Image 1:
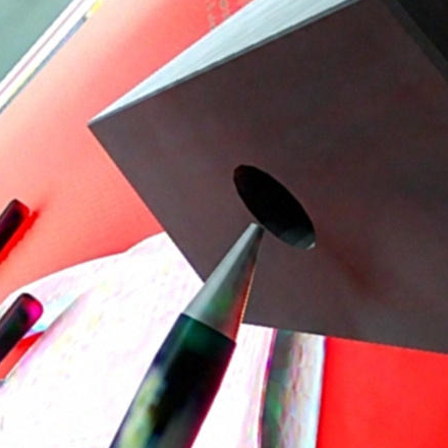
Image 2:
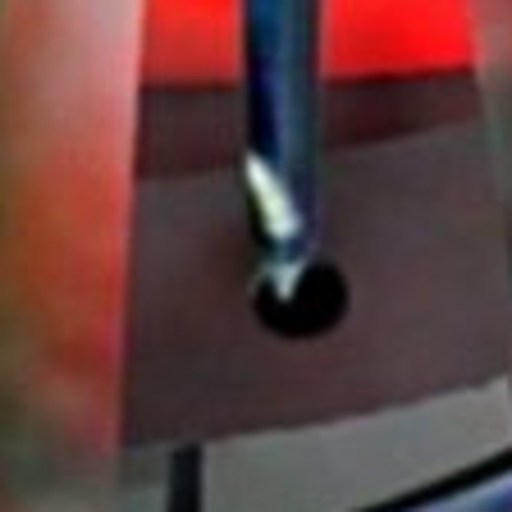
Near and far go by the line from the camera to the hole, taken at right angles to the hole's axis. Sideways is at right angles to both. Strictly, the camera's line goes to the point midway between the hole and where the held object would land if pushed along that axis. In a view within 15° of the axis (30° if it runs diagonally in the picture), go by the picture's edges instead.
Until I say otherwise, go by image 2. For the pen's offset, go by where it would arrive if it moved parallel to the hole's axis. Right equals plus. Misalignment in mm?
-2 mm
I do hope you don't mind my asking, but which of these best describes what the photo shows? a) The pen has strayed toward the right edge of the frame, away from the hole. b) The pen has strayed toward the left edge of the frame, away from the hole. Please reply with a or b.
b
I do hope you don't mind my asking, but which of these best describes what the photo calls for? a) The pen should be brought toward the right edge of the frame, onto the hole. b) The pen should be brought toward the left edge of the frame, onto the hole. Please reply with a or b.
a
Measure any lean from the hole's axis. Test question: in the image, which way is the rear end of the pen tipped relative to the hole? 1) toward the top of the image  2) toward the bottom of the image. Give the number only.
1
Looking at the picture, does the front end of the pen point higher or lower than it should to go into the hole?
lower
